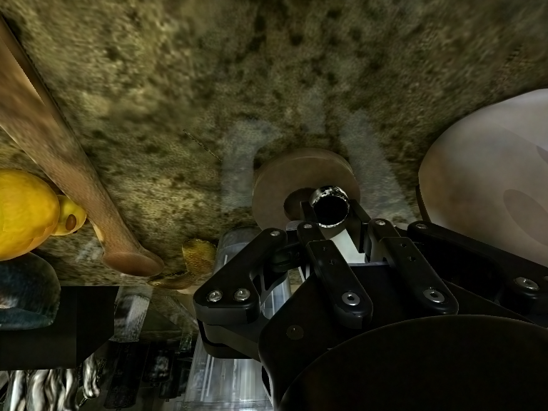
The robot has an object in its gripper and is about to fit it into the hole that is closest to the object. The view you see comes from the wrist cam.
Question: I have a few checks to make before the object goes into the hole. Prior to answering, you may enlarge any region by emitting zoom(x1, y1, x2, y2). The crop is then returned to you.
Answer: zoom(230, 110, 400, 280)
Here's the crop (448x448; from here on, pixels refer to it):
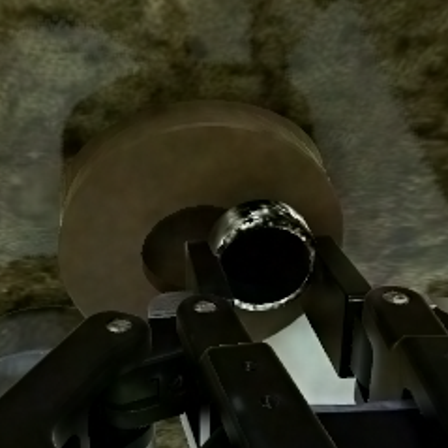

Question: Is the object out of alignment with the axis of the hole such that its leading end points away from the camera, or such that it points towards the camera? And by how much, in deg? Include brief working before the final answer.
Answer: If it were straight, the object would be seen about 37° from end-on
It's seen about 34° from end-on
Its tail end leans 37 - 34 = 3° towards the camera, so its leading end points away from the camera
Answer: away, 3°

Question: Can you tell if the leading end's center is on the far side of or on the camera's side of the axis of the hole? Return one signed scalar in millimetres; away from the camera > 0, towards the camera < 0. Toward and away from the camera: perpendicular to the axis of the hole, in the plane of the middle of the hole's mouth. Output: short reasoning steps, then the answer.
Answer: Leading end at [256, 244], hole at [199, 256]
Gap along the axis ≈ 2.7 mm
Pushed straight in, it lands at [254, 239]
Its miss has a component of 2.1 px towards the camera
Scale that way ≈ 2.9 px/mm
Offset = 2.1 / 2.9 = 0.7 mm
Answer: -0.7

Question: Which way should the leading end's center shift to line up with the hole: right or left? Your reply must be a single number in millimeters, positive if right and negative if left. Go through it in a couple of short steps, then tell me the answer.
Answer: Leading end at [256, 244], hole at [199, 256]
Gap along the axis ≈ 2.7 mm
Pushed straight in, it lands at [254, 239]
Its miss has a component of 57.6 px right
Scale that way ≈ 3.63 px/mm
Offset = 57.6 / 3.63 = 15.9 mm
Answer: -15.9

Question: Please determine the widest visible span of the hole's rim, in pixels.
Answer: 119 px

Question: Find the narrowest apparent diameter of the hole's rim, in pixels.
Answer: 95 px

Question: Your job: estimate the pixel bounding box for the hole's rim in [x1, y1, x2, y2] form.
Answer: [141, 205, 259, 302]

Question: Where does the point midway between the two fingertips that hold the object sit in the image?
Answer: [255, 269]

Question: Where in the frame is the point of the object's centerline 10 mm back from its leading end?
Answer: [263, 265]

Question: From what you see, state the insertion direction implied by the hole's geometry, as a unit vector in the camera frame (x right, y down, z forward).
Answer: [-0.01, -0.58, 0.82]
